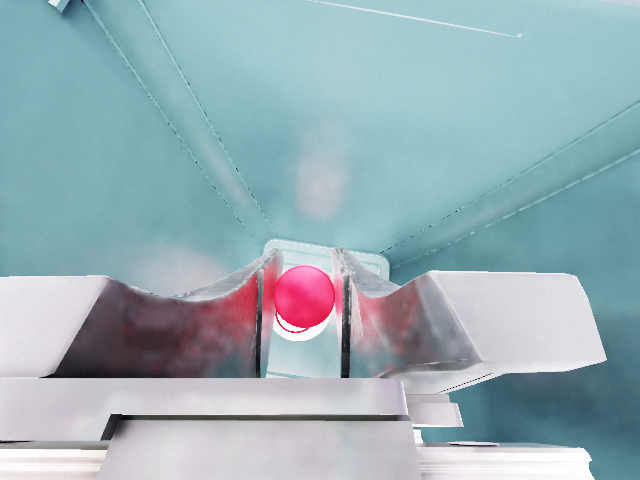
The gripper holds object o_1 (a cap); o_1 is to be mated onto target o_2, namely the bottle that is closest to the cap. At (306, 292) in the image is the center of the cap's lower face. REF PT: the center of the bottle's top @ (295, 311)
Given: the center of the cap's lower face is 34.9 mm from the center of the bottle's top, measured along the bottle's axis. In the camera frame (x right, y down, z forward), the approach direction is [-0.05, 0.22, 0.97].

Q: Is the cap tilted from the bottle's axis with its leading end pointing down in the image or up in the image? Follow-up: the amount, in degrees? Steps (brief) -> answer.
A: Leading end at (306, 292)
10 mm back along its center line: (304, 295)
If it were straight, that would be at (306, 292)
The difference has a component of 2.9 px down in the image
At about 2.02 px/mm, that's 2.9 / 2.02 = 1.4 mm
Its rear end leans asin(1.4 / 10) = 8° that way, so its leading end points up in the image
Answer: Up, 8°

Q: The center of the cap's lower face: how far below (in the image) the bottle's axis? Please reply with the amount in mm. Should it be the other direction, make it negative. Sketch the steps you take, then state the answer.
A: Leading end at (306, 292), bottle at (295, 311)
Gap along the axis ≈ 34.9 mm
Pushed straight on, it lands at (306, 293)
Its miss has a component of 18.8 px up in the image
Scale that way ≈ 1.51 px/mm
Offset = 18.8 / 1.51 = 12.5 mm
Answer: -12.5

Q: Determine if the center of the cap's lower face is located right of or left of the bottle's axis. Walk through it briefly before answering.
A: Leading end at (306, 292), bottle at (295, 311)
Gap along the axis ≈ 34.9 mm
Pushed straight on, it lands at (306, 293)
Its miss has a component of 10.4 px right
Scale that way ≈ 1.47 px/mm
Offset = 10.4 / 1.47 = 7.1 mm
Answer: Right
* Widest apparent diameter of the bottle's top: 38 px
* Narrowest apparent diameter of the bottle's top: 36 px
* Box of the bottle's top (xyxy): [277, 293, 313, 331]
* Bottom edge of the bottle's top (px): (295, 331)
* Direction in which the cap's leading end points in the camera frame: [0.03, 0.07, 1.00]
